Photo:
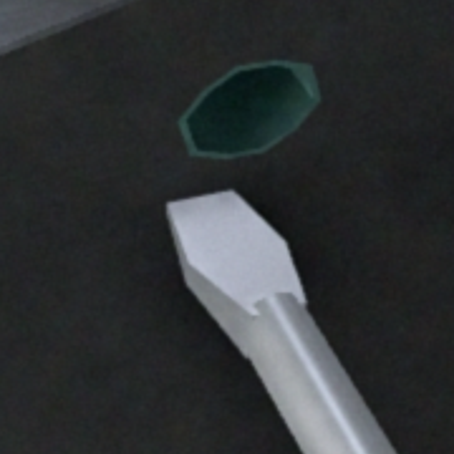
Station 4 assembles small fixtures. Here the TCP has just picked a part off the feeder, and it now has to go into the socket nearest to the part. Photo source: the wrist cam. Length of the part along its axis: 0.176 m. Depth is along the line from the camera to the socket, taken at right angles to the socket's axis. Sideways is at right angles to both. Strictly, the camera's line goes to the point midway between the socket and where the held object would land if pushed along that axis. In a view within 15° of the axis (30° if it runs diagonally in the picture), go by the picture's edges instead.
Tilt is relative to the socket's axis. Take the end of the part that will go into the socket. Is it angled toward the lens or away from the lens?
Toward the lens
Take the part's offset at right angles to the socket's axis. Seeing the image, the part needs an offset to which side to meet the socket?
The right
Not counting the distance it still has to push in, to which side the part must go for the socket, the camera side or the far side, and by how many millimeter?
To the camera side, 4 mm.
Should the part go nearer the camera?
Yes
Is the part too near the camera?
No
